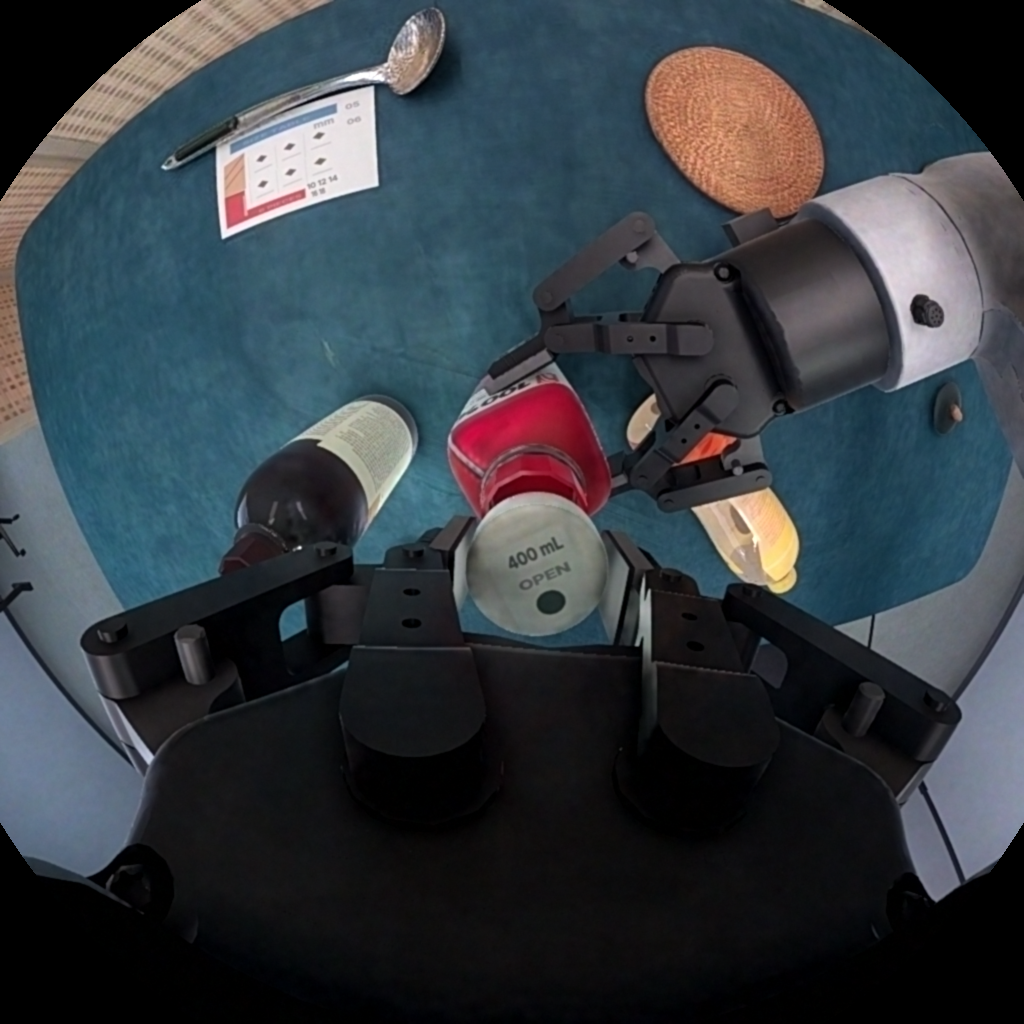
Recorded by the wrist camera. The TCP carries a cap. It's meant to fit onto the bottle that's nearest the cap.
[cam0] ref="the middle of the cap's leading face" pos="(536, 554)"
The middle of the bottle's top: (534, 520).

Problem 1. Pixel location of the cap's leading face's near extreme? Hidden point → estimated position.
(533, 491)
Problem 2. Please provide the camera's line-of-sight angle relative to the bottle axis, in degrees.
29
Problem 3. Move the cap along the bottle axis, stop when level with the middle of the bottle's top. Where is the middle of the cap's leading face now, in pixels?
(535, 542)
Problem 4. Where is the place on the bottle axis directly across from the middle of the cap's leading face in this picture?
(535, 531)
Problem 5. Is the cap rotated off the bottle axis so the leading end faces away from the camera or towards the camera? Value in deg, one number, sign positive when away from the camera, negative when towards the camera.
15
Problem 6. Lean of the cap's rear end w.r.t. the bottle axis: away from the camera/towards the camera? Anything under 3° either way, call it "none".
Towards
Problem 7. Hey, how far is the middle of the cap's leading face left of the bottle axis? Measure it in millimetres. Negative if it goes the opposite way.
-0.1
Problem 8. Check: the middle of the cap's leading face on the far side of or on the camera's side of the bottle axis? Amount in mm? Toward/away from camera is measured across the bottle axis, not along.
8.5 mm to the far side
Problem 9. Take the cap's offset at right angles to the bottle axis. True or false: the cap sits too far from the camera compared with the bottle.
True
